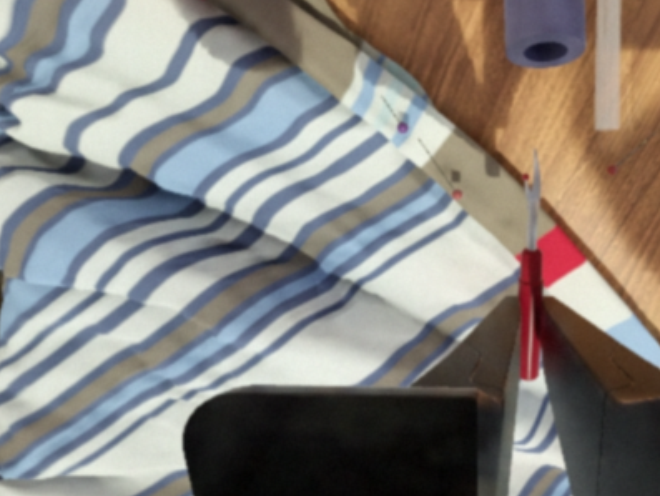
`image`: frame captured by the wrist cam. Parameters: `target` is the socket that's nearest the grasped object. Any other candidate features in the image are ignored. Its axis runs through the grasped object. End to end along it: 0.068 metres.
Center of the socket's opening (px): (545, 52)
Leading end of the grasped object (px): (535, 148)
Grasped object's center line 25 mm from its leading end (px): (532, 239)
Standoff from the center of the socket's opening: 26 mm
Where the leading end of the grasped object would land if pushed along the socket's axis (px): (533, 50)
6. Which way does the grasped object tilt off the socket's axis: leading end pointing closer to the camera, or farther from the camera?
Closer
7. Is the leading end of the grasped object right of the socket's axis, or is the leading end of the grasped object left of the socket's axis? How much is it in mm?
3 mm left
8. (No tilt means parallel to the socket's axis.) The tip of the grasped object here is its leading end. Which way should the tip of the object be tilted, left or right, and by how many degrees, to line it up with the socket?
Left, 3 degrees
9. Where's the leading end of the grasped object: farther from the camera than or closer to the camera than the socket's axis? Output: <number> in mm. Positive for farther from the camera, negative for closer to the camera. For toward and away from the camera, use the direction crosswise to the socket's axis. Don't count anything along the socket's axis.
-2
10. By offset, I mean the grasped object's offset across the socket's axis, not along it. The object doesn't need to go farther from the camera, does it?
Yes, it does.
